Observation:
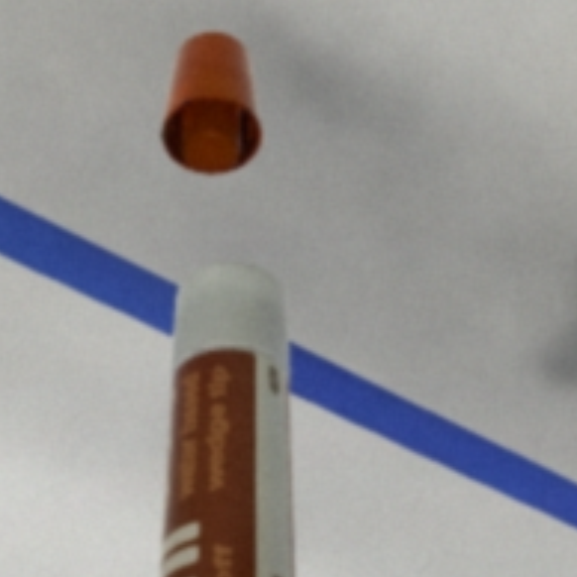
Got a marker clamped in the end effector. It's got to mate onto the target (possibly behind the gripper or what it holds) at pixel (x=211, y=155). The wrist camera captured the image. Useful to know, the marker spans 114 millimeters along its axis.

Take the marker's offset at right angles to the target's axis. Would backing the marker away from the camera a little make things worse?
Yes
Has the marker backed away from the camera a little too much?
Yes
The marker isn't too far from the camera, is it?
Yes, it is.
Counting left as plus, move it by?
3.7 mm
